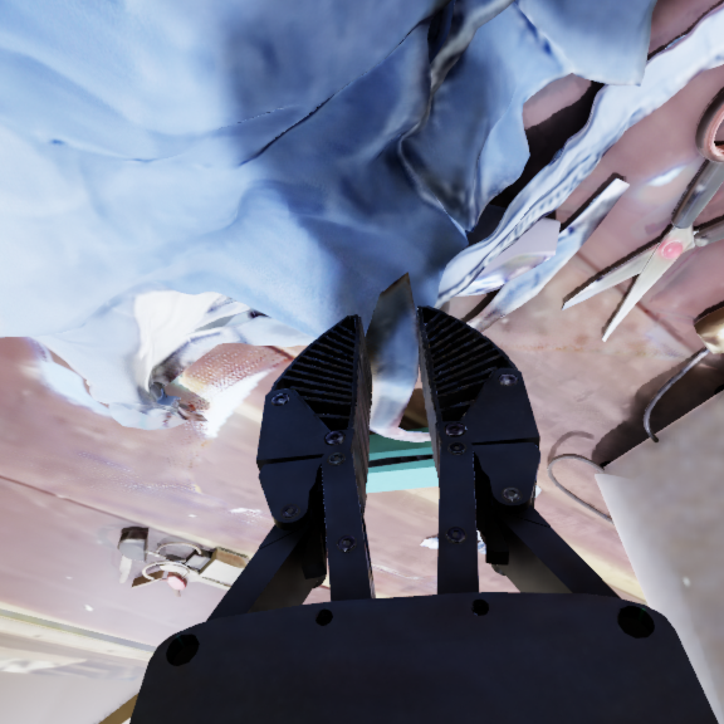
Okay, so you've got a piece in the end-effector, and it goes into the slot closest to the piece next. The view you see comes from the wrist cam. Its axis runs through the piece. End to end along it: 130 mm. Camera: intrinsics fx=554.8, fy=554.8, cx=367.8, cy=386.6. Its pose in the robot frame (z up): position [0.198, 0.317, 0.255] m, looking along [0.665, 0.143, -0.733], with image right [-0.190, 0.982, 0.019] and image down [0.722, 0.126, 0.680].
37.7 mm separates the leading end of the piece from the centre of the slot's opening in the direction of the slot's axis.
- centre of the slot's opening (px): [396, 460]
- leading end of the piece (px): [423, 440]
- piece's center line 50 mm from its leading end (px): [416, 395]
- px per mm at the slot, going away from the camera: 1.6
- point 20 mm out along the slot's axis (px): [392, 446]
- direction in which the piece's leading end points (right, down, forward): [0.15, 0.47, 0.87]
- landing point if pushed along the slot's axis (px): [428, 468]
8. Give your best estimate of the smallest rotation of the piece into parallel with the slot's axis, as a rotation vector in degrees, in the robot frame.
[1, -1, 1]
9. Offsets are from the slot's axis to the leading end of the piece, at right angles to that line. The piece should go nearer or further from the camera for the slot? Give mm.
Further, 9.6 mm.
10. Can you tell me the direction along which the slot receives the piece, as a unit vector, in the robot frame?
[0.89, 0.35, -0.29]
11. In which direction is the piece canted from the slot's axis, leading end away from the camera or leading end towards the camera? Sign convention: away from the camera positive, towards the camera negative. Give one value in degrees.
2
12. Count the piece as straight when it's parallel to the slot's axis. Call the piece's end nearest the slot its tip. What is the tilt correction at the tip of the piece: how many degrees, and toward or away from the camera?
2° toward the camera
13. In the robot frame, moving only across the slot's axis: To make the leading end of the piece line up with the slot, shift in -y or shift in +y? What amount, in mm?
-y, 17.3 mm
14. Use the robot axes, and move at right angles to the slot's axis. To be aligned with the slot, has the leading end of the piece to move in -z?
yes
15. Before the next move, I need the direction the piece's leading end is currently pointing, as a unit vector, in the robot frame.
[0.89, 0.33, -0.31]
